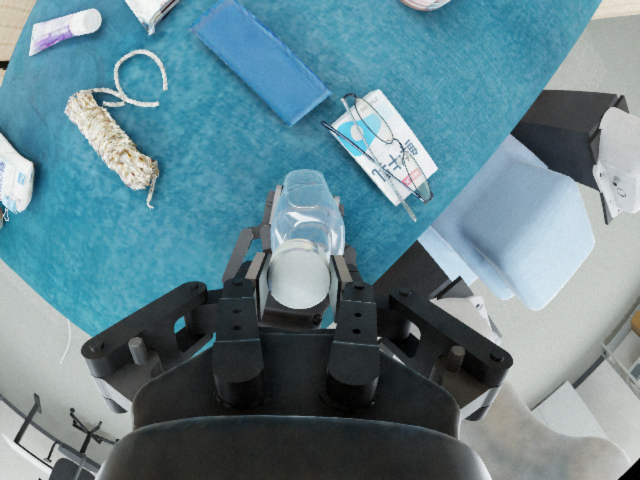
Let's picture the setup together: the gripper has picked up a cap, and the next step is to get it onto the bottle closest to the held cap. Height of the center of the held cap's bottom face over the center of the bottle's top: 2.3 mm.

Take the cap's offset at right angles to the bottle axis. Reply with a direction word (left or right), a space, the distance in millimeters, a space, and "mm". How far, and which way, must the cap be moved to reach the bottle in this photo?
right 6 mm
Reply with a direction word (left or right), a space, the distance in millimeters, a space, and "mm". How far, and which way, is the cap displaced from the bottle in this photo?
left 6 mm
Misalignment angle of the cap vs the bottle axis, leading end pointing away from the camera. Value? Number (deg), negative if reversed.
6.9
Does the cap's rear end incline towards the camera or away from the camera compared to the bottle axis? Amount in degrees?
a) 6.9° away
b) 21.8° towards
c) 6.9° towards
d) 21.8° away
c
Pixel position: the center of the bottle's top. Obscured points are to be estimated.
(309, 262)
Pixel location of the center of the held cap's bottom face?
(299, 267)
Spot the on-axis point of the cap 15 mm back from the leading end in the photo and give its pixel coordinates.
(299, 278)
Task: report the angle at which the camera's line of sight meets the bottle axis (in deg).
28.9°
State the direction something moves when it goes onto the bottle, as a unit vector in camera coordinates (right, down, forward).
[-0.06, -0.41, 0.91]
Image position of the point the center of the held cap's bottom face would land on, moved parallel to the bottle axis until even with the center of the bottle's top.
(299, 265)
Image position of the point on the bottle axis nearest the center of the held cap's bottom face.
(309, 264)
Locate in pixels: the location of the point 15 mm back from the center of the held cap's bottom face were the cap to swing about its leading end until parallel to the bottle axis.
(299, 281)
